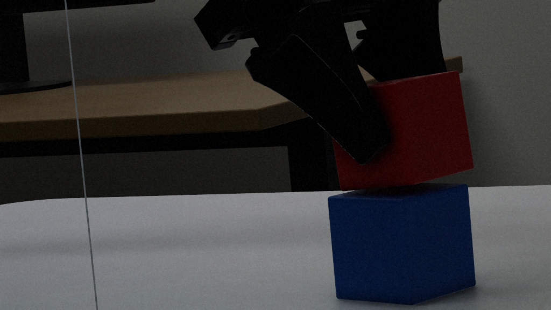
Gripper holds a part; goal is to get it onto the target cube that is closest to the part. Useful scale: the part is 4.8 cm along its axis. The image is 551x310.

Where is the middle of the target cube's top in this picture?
(397, 190)

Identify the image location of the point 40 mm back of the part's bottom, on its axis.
(394, 98)

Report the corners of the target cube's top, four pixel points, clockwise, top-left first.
(325, 196), (392, 181), (469, 183), (403, 199)

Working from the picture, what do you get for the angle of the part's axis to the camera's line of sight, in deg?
86°

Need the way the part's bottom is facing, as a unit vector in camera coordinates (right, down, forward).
[0.16, 0.98, 0.05]

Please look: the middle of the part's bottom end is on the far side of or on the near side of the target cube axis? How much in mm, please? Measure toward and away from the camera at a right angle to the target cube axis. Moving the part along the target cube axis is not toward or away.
Unclear from this view: somewhere between 2 mm to the far side and 17 mm to the far side. A closer look or another angle would help.

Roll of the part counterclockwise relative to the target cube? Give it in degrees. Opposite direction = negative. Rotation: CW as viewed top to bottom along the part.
2

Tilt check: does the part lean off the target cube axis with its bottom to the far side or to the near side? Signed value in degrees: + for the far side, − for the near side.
-3

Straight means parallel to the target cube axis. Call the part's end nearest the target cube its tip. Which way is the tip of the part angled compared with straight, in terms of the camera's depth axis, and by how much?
Toward the camera, 3°

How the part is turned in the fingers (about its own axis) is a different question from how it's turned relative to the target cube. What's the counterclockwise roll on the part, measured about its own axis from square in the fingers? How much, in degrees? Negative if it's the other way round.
1

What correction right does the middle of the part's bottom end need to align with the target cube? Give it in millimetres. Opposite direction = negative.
-5
